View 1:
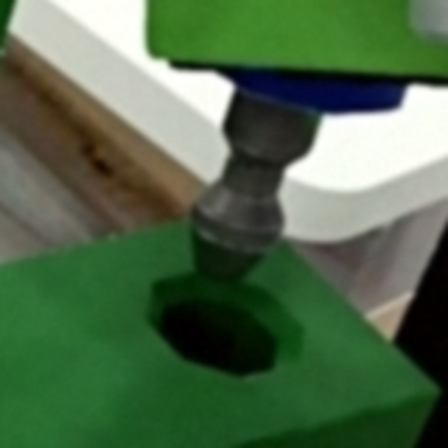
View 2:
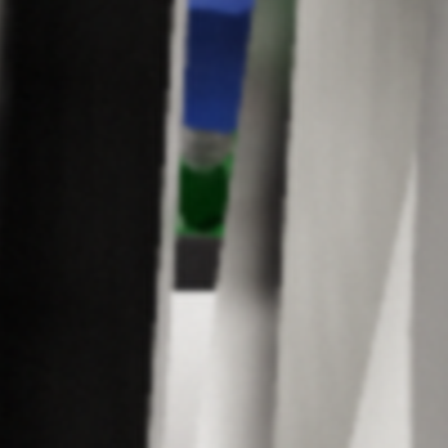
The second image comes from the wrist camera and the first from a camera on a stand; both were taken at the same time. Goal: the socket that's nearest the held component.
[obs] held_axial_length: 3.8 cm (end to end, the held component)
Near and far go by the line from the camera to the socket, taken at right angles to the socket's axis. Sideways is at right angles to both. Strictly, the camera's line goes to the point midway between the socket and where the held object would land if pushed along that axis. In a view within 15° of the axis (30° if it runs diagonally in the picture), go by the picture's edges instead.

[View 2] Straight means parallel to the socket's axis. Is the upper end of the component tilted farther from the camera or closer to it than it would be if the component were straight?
farther
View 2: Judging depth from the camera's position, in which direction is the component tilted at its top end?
Away from the camera's position
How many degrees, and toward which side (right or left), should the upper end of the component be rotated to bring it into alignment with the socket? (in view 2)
12° to the left
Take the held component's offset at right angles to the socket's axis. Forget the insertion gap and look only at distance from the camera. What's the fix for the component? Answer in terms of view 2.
Move it toward the camera.
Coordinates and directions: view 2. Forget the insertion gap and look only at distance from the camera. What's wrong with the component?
Too far from the camera.
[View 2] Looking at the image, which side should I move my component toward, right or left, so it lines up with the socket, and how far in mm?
Left, 1 mm
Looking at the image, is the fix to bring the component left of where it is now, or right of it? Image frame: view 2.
The fix is to bring it left.
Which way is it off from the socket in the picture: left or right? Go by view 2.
Right
